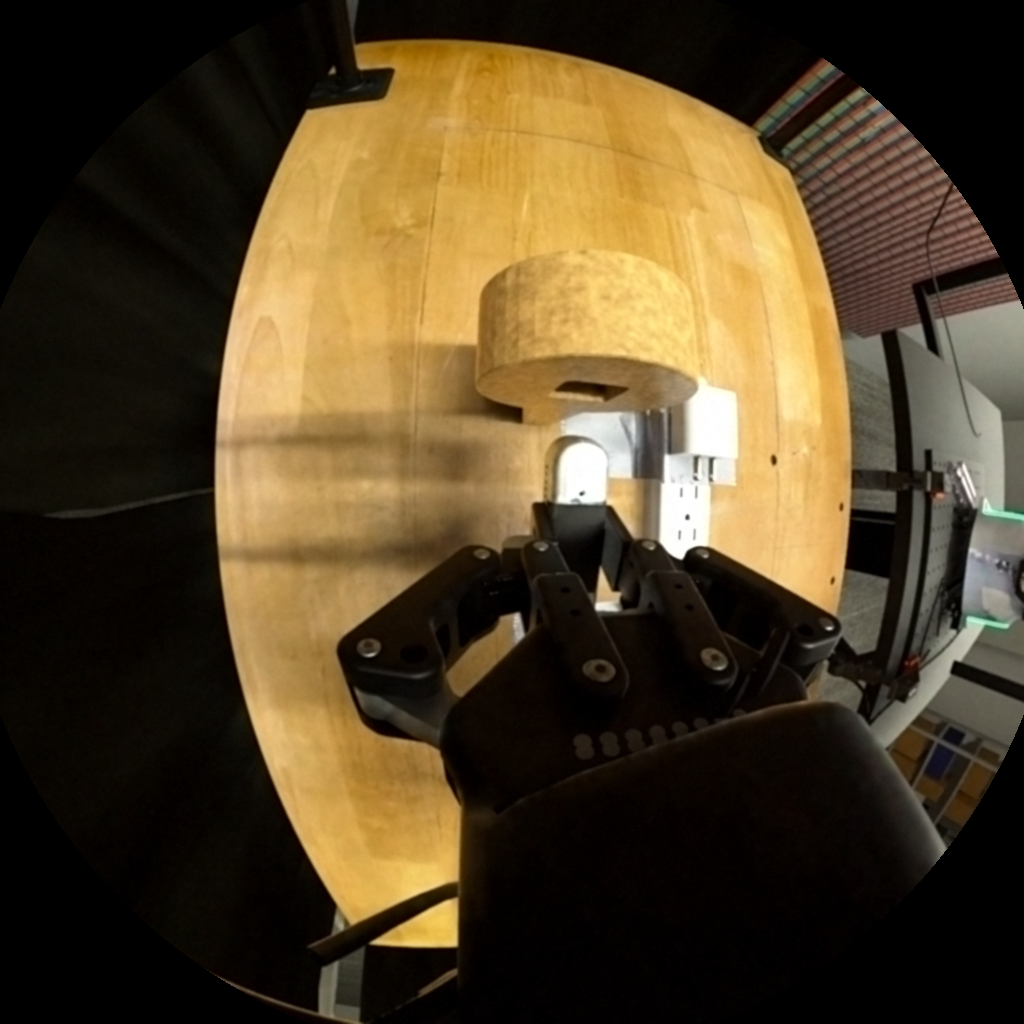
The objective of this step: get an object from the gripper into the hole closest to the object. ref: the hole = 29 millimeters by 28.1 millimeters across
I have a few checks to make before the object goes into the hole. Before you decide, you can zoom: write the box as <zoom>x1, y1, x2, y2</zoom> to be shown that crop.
<zoom>460, 340, 750, 630</zoom>
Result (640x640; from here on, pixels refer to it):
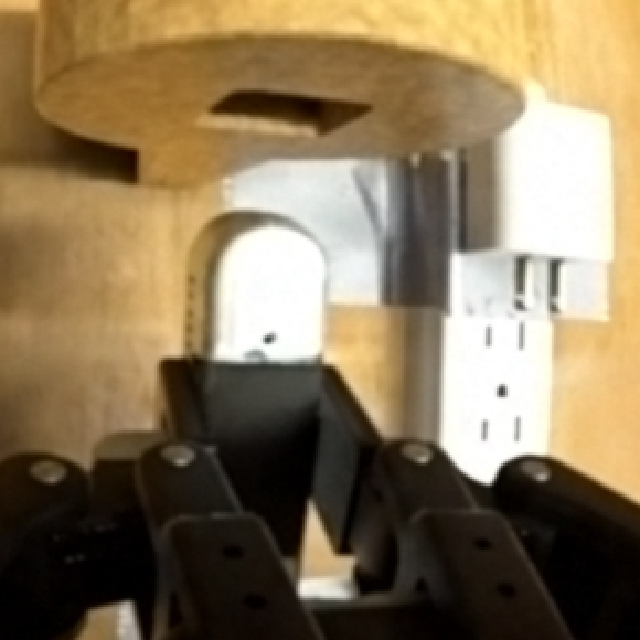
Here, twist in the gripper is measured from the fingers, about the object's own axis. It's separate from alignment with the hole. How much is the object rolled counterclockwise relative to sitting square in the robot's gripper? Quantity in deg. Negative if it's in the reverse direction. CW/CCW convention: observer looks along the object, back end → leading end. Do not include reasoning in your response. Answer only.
0.0
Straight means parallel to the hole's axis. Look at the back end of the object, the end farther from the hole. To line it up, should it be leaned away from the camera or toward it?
Toward it
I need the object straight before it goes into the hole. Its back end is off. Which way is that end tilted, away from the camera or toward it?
Away from the camera.
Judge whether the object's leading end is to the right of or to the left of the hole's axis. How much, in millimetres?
4 mm left
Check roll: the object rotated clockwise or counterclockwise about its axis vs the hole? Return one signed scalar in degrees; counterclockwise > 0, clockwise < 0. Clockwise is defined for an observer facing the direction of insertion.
+6.9
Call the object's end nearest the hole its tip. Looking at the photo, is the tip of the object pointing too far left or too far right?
It's pointing too far right.
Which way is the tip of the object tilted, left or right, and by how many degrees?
Right, 2.3 degrees
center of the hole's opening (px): [282, 115]
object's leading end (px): [258, 210]
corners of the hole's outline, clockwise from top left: [190, 125], [233, 87], [384, 105], [320, 137]
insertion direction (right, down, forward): [0.02, -1.00, -0.07]
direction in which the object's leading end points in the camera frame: [0.03, -0.97, -0.23]
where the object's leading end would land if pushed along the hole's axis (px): [258, 114]
